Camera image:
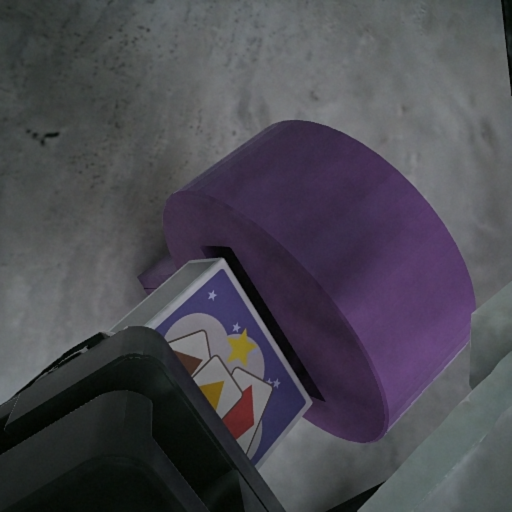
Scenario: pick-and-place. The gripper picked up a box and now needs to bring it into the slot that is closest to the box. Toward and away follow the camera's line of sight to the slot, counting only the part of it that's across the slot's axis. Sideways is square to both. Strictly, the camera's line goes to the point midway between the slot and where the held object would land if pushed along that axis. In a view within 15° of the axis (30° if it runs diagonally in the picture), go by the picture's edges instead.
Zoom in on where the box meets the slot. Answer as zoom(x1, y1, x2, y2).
zoom(90, 180, 390, 480)
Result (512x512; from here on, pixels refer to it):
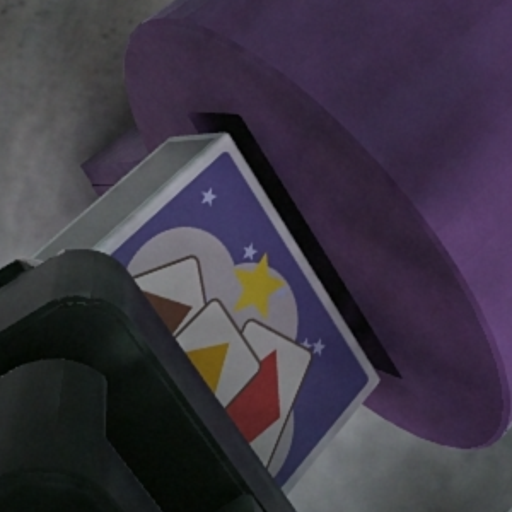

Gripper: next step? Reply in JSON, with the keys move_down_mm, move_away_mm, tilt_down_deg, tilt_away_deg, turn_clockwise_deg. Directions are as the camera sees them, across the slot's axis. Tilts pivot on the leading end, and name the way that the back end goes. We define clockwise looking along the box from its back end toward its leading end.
{"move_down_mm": 0.1, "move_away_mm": 0.2, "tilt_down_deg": -4, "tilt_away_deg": 8, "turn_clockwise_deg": -1}

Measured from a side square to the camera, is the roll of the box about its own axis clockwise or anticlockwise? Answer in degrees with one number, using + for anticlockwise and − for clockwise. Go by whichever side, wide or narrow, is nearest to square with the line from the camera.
-28

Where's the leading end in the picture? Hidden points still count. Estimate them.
[278, 257]

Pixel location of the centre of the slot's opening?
[294, 245]

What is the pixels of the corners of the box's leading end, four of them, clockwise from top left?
[171, 134], [230, 129], [384, 379], [320, 366]

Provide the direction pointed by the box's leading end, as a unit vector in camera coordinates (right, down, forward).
[0.63, -0.58, 0.52]

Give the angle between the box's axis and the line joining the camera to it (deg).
64 degrees

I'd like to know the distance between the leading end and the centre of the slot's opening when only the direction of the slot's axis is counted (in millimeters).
4 mm

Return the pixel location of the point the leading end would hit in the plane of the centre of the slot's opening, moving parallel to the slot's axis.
[293, 244]

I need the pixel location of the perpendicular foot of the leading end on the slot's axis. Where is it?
[279, 258]
